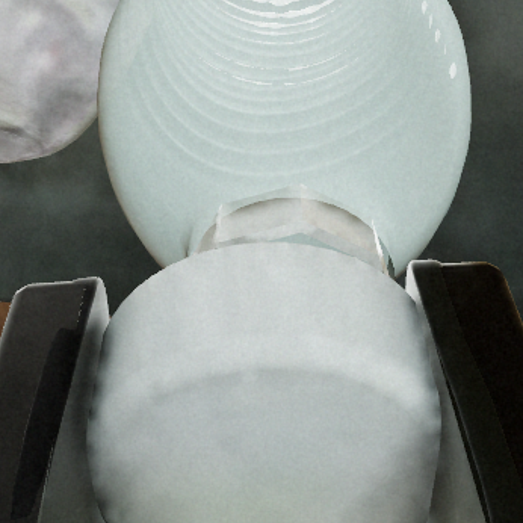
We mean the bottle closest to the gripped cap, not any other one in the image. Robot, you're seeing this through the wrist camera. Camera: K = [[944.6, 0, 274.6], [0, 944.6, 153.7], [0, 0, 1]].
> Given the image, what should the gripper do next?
Swing the gripped cap's tail end 7 deg nearer to the camera, pivoting on its leading end. Move the gripped cap 2.5 mm to the right and 10.3 mm further from the camera. Then push it straight on.
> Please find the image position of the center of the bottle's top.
(291, 314)
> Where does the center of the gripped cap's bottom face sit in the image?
(267, 370)
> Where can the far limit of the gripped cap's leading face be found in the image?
(272, 477)
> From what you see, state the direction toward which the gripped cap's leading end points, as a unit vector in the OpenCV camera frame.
[-0.03, -0.56, 0.83]
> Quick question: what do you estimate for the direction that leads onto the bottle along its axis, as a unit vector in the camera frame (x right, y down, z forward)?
[-0.01, -0.46, 0.89]
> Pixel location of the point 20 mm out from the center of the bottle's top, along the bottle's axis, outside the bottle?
(297, 443)
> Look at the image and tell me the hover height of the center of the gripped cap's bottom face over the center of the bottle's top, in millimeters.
21.6 mm
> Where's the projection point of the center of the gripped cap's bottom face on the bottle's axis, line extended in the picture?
(298, 455)
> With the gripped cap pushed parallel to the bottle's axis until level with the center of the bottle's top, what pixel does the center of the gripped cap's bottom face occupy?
(266, 238)
